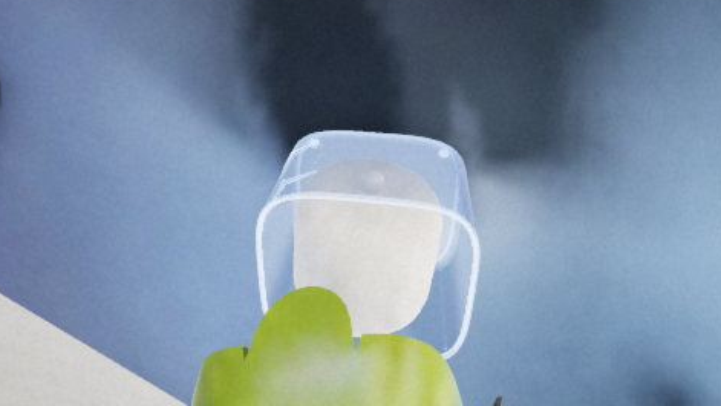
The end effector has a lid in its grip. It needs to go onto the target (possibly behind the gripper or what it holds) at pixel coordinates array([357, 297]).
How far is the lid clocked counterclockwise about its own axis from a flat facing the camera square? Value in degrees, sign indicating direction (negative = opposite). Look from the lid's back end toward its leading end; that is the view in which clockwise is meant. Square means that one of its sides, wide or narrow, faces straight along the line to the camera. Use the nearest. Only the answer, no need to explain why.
18
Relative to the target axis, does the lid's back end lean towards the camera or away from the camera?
away
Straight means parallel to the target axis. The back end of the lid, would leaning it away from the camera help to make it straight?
No
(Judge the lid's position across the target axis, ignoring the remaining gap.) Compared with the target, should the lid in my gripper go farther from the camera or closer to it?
It should go closer to the camera.
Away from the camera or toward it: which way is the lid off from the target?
away
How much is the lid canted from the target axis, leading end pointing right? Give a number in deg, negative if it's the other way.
-5
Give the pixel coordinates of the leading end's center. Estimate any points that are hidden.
[344, 360]
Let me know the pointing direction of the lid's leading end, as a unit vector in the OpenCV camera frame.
[0.08, -0.61, 0.79]
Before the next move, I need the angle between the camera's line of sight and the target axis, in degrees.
46°
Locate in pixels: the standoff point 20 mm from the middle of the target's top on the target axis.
[344, 382]
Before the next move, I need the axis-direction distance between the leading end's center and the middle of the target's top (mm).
13.6 mm
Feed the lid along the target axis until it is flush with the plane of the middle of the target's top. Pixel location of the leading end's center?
[353, 305]
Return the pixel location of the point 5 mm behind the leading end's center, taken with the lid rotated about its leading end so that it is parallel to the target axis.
[341, 383]
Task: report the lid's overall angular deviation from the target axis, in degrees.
9°
